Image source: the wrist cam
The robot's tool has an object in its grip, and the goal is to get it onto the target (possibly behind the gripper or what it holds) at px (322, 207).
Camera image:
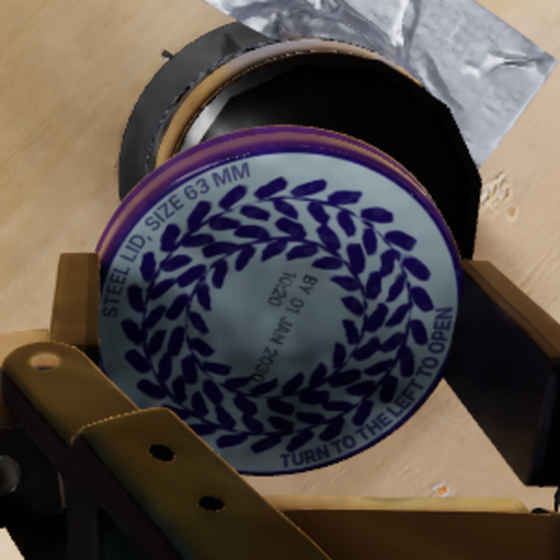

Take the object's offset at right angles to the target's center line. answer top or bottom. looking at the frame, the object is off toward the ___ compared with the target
bottom

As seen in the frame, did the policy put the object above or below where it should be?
Below

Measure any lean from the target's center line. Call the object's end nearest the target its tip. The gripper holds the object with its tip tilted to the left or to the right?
The tip is tilted to the left.

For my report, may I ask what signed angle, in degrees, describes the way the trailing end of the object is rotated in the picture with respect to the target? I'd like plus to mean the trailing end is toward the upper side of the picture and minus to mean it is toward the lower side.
-16°

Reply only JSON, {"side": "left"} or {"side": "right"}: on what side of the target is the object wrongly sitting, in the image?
{"side": "left"}
